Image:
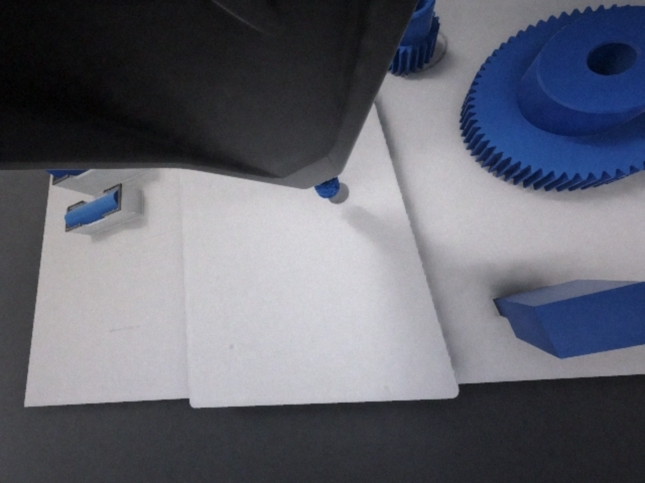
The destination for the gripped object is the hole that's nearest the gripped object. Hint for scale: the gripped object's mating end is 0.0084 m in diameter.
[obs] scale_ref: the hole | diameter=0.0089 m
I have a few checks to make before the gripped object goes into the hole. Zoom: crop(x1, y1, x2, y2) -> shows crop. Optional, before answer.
crop(290, 160, 400, 270)
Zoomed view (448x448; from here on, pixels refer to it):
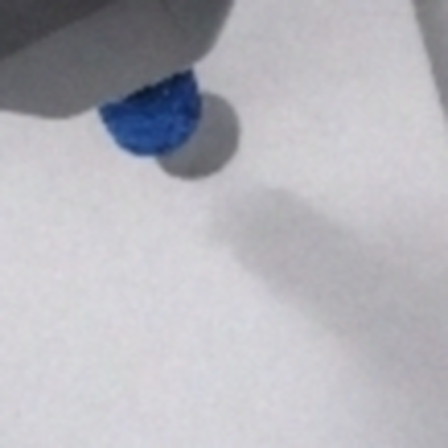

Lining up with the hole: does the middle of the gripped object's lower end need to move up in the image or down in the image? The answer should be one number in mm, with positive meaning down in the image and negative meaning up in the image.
-2.6

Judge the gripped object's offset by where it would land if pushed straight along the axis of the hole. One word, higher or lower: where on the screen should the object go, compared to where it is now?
higher
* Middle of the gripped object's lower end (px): (153, 112)
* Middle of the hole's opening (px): (194, 135)
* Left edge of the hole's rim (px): (150, 140)
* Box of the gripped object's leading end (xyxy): [106, 66, 201, 159]

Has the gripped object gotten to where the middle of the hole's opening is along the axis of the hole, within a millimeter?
No
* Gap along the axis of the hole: 11.8 mm
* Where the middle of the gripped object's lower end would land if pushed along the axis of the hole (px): (185, 160)
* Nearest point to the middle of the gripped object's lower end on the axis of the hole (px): (163, 82)
